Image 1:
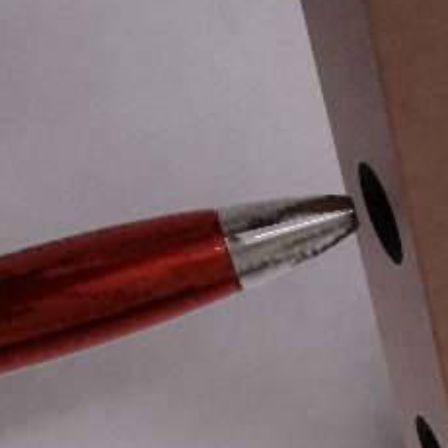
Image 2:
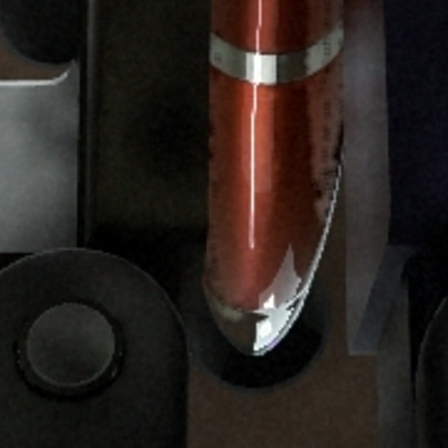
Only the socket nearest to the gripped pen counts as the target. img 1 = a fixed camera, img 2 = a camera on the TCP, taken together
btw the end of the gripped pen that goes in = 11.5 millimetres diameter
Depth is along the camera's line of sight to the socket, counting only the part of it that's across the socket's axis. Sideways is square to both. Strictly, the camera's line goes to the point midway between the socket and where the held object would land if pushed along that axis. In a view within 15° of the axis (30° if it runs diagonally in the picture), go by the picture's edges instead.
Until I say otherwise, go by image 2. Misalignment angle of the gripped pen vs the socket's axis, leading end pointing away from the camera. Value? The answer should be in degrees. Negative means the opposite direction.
-5
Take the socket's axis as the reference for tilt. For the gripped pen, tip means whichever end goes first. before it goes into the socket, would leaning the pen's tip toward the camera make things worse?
yes
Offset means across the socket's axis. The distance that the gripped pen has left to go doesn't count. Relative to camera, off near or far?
Near
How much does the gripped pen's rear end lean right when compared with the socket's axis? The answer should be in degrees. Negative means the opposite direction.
10
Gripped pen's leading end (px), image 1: (356, 211)
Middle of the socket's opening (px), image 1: (380, 213)
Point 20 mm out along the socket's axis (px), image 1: (220, 272)
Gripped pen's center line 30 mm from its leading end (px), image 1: (104, 287)
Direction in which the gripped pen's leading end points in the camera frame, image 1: [0.95, -0.30, 0.04]
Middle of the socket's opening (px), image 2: (257, 319)
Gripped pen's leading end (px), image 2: (253, 337)
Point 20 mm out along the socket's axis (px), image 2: (228, 247)
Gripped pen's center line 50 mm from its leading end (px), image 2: (262, 37)
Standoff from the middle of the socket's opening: 3 mm
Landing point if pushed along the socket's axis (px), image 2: (257, 347)
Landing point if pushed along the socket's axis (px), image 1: (380, 202)
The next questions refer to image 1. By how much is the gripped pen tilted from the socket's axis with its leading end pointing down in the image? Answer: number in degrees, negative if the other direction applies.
3
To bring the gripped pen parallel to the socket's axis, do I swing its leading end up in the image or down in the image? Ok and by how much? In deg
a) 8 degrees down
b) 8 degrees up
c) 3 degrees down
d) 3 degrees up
d
